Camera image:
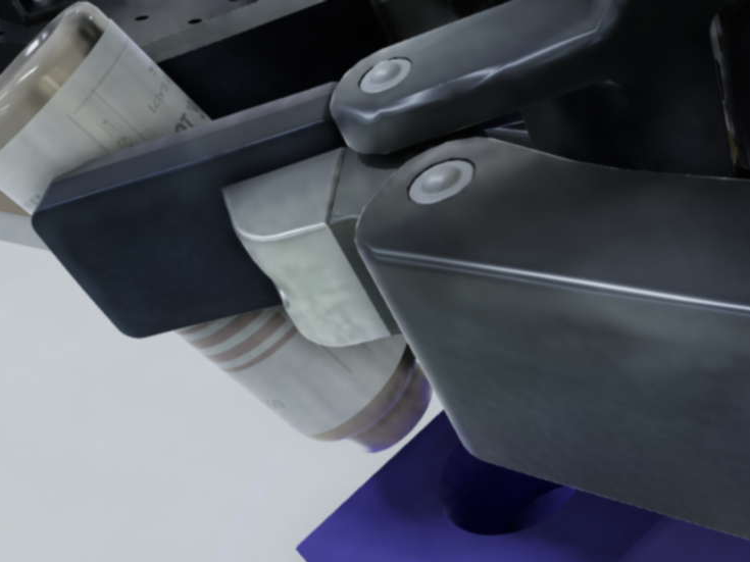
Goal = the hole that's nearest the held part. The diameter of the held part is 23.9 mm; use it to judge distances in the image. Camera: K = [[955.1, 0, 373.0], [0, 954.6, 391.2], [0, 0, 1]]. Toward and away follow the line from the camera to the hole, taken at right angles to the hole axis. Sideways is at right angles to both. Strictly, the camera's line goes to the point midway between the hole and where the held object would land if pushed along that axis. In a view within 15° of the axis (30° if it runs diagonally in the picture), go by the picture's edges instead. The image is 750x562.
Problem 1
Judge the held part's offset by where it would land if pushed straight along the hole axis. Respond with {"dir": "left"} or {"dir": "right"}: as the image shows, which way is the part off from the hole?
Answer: {"dir": "left"}
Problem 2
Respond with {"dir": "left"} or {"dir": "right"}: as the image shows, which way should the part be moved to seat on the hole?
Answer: {"dir": "right"}
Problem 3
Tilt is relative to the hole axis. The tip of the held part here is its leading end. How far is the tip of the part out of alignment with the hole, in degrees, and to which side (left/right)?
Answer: 9 degrees, right
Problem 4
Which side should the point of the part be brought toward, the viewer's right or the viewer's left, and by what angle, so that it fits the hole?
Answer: The viewer's left, 9°
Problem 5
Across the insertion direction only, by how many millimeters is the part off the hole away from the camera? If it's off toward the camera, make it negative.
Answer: +14.1 mm
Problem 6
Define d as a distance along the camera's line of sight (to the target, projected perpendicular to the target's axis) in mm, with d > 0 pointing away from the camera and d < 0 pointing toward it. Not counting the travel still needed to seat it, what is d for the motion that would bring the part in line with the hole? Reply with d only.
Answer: -14.1
